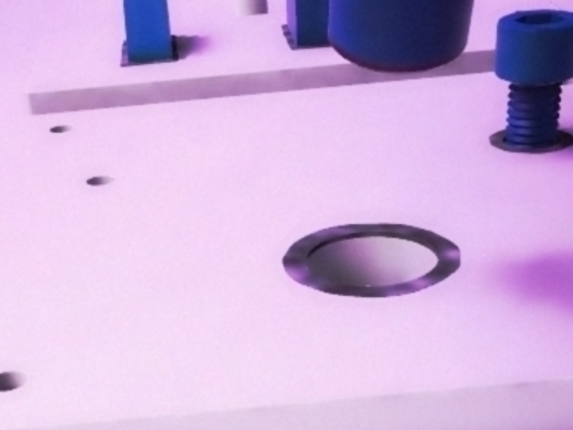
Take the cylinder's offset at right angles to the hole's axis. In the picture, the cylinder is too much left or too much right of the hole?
Too much right
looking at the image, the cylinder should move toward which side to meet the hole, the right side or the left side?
the left side
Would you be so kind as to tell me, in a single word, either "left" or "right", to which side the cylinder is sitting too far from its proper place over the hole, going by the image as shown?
right
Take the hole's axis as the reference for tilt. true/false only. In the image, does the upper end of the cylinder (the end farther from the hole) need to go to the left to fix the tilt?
true
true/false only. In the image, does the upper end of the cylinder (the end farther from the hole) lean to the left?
false
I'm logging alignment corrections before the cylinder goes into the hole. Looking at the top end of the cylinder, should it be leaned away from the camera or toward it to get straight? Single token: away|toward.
away
